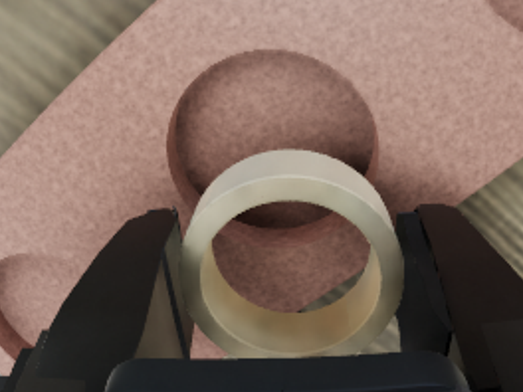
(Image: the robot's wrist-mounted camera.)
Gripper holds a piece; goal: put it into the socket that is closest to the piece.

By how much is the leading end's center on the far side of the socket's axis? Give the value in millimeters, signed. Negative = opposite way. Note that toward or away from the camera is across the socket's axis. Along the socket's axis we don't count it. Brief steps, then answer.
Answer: Leading end at (291, 245), socket at (272, 155)
Gap along the axis ≈ 11.7 mm
Pushed straight in, it lands at (292, 218)
Its miss has a component of 61.3 px away from the camera
Scale that way ≈ 4.28 px/mm
Offset = 61.3 / 4.28 = 14.3 mm
Answer: +14.3
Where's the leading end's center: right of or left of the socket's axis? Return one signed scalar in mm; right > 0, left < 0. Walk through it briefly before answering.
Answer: Leading end at (291, 245), socket at (272, 155)
Gap along the axis ≈ 11.7 mm
Pushed straight in, it lands at (292, 218)
Its miss has a component of 24.1 px right
Scale that way ≈ 4.72 px/mm
Offset = 24.1 / 4.72 = 5.1 mm
Answer: +5.1
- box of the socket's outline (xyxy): [166, 49, 378, 248]
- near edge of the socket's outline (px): (278, 48)
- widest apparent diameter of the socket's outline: 213 px
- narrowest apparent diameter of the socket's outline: 197 px
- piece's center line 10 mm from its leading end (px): (291, 270)
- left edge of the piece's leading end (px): (190, 238)
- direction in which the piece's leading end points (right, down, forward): [0.02, -0.33, 0.94]
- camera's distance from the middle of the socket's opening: 11.7 cm
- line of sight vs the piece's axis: 27°
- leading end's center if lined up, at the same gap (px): (269, 178)
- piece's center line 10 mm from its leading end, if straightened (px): (291, 272)
